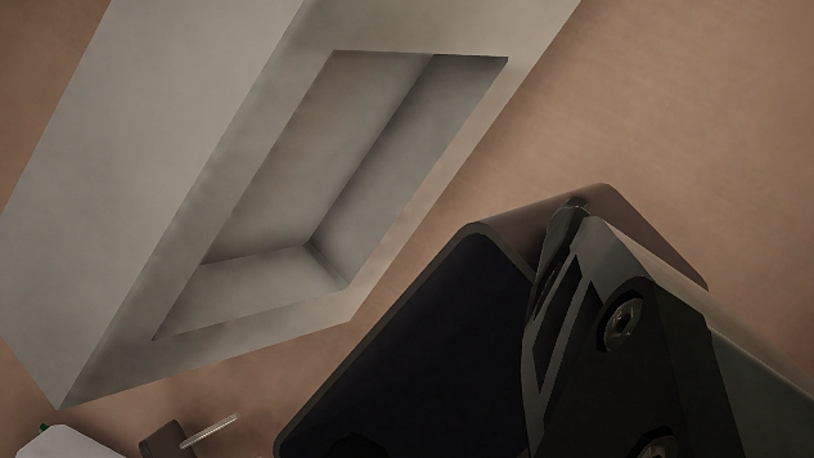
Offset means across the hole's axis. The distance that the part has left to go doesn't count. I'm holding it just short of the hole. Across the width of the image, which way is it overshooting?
To the left.
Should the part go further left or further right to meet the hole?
right
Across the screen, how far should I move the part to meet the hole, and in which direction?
1.0 mm to the right
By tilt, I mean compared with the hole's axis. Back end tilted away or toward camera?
away
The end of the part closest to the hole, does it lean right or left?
It leans right.
